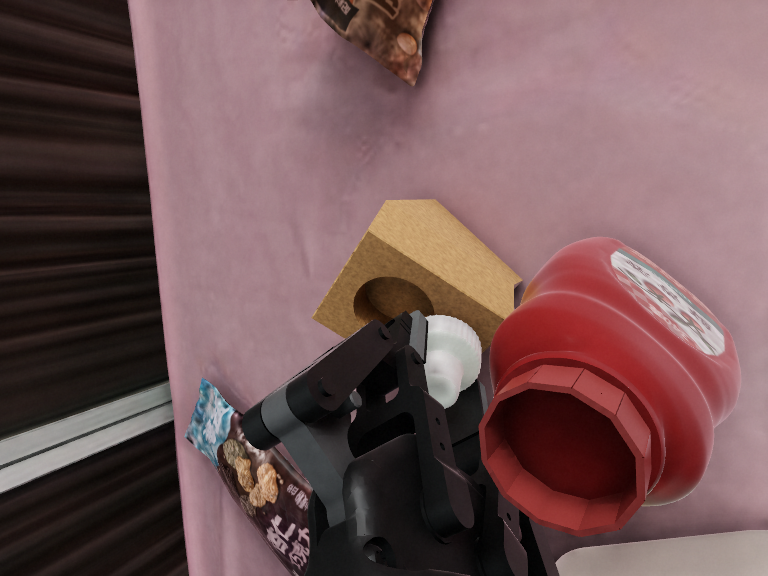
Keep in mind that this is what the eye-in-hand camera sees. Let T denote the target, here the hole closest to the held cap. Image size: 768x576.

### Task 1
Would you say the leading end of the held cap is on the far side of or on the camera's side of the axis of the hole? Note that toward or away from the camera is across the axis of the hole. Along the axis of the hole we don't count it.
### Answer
far side

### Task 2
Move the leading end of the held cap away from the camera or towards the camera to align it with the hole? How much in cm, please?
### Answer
towards, 1.1 cm
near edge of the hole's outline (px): [401, 278]

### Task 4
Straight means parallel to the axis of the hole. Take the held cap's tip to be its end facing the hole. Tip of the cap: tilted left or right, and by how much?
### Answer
Left by 3°

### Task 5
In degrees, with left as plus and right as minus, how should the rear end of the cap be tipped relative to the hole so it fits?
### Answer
+3°
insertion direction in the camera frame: [0.24, -0.53, 0.81]
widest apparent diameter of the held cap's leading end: 80 px
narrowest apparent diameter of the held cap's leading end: 63 px
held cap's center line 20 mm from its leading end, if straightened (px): [435, 375]
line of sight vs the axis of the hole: 38 deg
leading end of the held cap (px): [440, 347]

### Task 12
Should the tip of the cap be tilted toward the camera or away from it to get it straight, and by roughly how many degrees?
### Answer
Toward the camera, 4°

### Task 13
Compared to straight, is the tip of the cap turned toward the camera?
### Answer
No
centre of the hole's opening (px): [393, 312]
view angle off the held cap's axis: 37 deg
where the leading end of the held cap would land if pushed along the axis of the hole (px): [441, 344]
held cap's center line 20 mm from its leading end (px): [437, 373]
